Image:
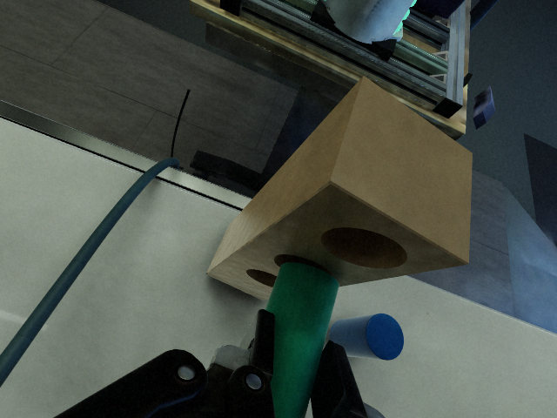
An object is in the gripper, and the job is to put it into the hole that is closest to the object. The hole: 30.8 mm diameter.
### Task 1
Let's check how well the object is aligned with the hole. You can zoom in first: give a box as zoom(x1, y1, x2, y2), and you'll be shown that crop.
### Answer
zoom(240, 220, 430, 410)
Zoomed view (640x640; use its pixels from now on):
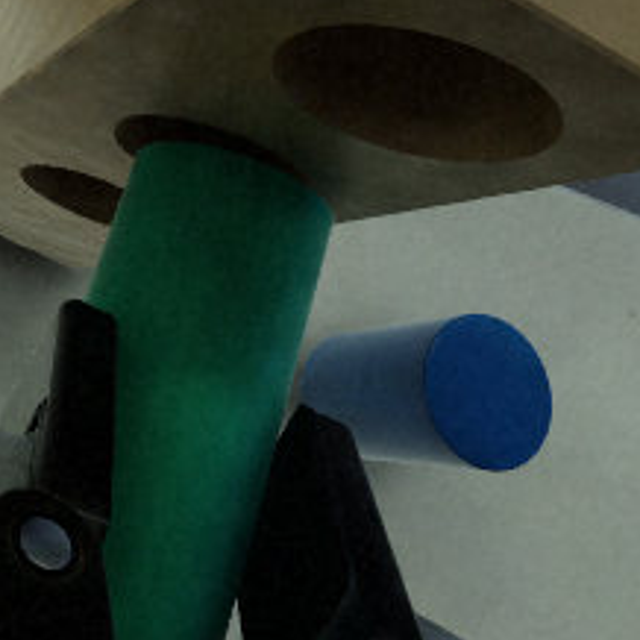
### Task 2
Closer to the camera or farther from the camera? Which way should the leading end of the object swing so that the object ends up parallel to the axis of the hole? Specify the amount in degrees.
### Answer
1 degree farther
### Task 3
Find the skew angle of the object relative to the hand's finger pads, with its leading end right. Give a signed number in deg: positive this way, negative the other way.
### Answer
-1
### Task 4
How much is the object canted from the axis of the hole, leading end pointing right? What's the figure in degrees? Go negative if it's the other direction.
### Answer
0
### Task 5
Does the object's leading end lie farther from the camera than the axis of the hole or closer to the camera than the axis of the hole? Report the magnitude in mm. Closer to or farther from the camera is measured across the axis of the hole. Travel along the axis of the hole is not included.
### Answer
1.8 mm closer
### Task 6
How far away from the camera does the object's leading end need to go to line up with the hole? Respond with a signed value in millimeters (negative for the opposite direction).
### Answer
1.8
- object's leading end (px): (234, 186)
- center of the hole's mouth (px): (210, 163)
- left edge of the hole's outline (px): (113, 130)
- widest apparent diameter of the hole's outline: 210 px
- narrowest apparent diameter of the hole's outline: 67 px
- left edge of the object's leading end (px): (137, 152)
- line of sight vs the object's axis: 73 degrees
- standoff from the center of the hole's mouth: 2.6 mm
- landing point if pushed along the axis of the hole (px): (239, 169)
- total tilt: 1 degree
